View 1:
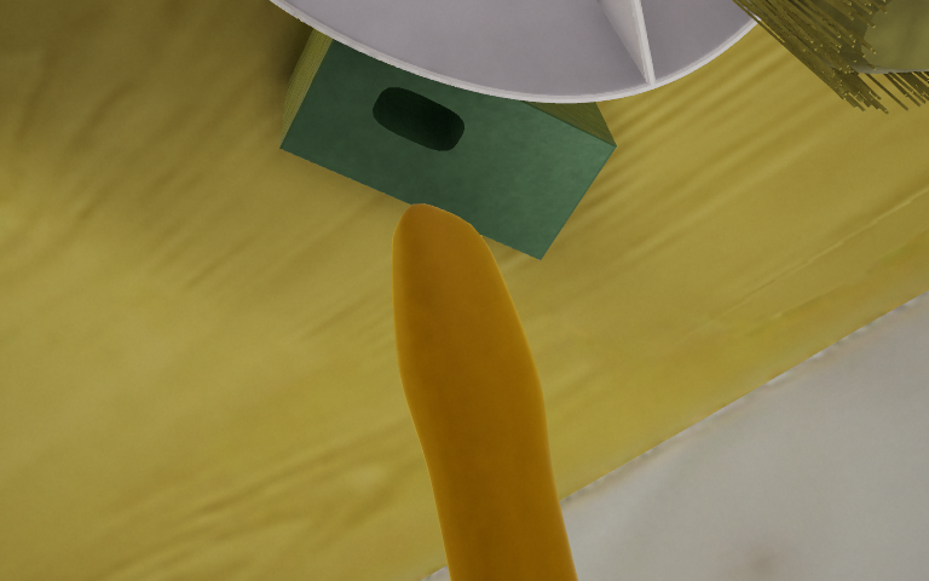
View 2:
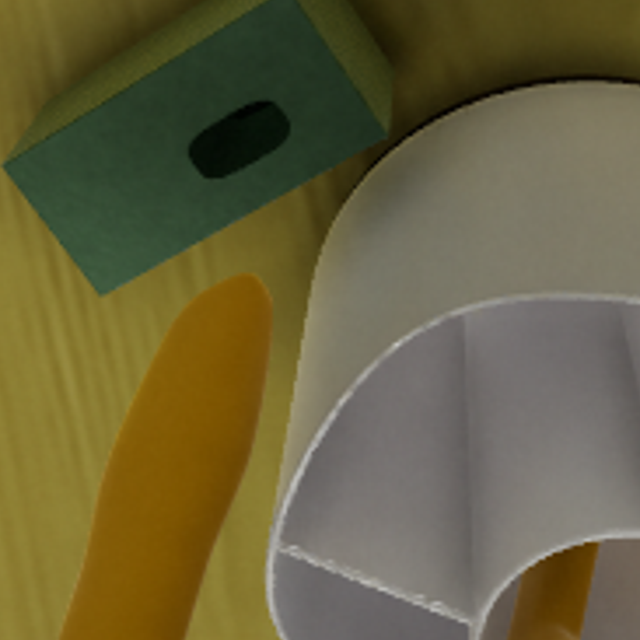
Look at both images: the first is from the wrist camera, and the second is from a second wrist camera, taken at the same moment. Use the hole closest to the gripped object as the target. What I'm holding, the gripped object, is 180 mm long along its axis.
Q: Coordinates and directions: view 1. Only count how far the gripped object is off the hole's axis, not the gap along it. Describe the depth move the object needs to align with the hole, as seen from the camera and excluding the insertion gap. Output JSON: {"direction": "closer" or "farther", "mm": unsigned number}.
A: {"direction": "farther", "mm": 6.7}

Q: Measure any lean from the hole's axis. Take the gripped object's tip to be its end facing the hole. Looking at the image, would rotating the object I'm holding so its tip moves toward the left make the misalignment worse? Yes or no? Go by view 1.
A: Yes
